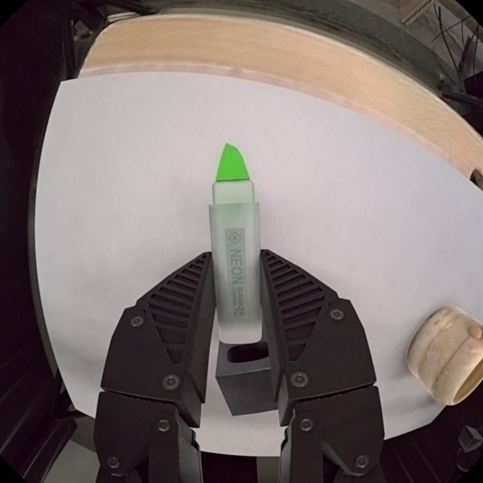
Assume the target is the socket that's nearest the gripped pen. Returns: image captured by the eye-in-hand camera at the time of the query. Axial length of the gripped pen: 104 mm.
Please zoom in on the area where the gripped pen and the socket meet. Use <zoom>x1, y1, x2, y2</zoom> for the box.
<zoom>100, 150, 340, 390</zoom>
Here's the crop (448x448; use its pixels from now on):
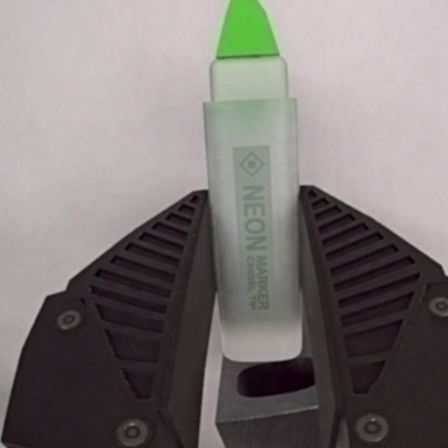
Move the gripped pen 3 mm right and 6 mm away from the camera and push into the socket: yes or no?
No. That move goes the wrong way. Tilt the gripped pen's back end 9° left, pivoting on its leading end. Shift the gripped pen 3 mm right and 6 mm toward the camera. Then slide it straight in.
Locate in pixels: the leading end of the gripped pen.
(262, 350)
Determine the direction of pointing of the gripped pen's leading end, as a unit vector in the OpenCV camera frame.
[0.04, 0.98, 0.19]
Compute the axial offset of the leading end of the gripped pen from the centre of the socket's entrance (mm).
7 mm
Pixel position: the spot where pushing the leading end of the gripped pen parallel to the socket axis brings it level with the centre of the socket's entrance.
(267, 367)
